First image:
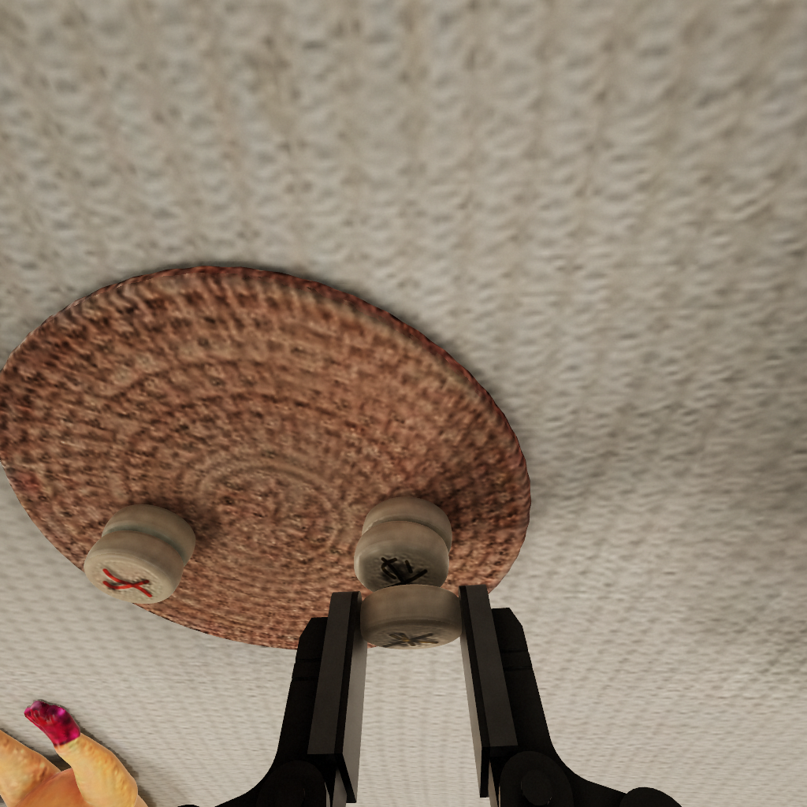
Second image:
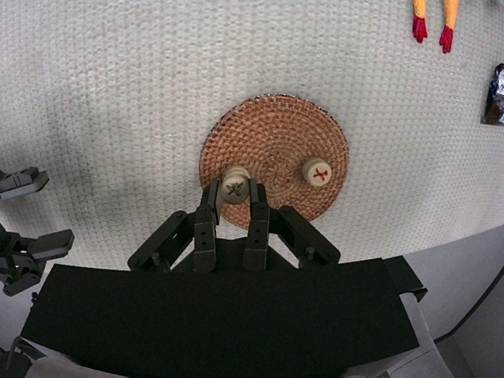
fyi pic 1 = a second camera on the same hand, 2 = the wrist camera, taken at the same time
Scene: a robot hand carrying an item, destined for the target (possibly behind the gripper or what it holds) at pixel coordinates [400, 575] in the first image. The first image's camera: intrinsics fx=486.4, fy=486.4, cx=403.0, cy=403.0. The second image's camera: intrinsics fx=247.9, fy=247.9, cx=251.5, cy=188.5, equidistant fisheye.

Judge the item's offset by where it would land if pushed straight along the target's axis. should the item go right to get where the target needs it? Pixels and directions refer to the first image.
no
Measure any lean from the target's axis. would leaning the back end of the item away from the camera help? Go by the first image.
no
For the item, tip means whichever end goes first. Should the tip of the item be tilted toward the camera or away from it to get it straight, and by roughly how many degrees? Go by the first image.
Away from the camera, 13°
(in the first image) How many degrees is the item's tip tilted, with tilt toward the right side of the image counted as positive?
-5°
